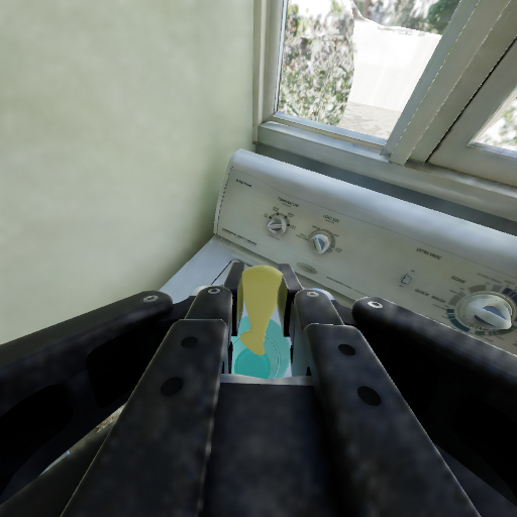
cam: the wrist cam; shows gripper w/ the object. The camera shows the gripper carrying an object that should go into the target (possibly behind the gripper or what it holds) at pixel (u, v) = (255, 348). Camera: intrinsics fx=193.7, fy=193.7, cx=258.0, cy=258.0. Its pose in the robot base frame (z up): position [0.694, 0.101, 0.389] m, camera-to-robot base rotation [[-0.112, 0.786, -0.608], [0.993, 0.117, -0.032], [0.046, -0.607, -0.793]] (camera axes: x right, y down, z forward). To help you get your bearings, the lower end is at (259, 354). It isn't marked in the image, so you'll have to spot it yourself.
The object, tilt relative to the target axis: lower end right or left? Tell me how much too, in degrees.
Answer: Right, 1 degree
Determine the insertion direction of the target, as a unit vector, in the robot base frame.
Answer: [0.00, 0.00, -1.00]
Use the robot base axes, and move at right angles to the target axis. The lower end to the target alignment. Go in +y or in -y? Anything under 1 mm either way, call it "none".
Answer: -y
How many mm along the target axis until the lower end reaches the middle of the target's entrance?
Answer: Can't tell exactly when looking along the axis: roughly 0 to 24 mm. A look from the side would help.
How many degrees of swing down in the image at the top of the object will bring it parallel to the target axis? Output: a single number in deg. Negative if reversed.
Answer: 0
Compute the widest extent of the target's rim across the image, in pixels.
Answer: 75 px
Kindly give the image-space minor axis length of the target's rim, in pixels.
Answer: 68 px
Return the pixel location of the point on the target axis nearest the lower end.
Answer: (255, 347)
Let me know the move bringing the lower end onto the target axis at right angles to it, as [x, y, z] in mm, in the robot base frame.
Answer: [-7.0, -5.7, 0.0]
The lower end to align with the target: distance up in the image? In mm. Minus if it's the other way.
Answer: +8
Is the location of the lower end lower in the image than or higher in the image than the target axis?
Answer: Lower
